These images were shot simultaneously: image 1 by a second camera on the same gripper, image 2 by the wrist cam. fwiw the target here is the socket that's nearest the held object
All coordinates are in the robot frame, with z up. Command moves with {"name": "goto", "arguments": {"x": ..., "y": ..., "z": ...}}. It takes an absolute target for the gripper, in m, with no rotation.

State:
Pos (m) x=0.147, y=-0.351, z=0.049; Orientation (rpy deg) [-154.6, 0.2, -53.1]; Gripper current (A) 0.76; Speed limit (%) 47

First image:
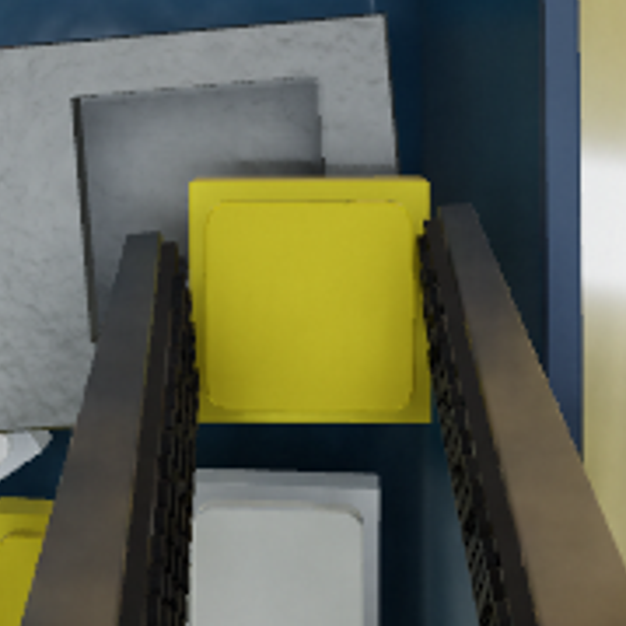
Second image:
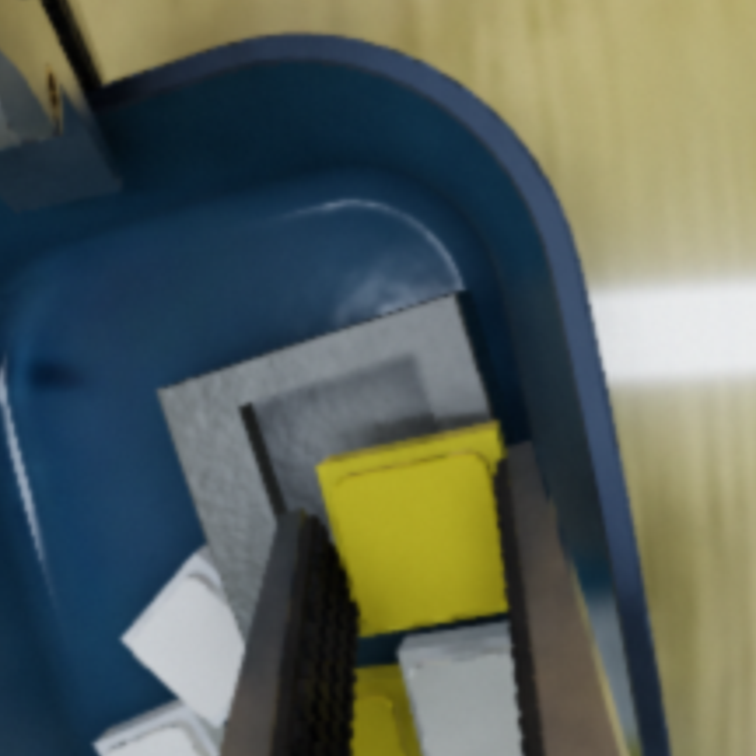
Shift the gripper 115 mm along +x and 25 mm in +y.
{"name": "goto", "arguments": {"x": 0.262, "y": -0.326, "z": 0.049}}
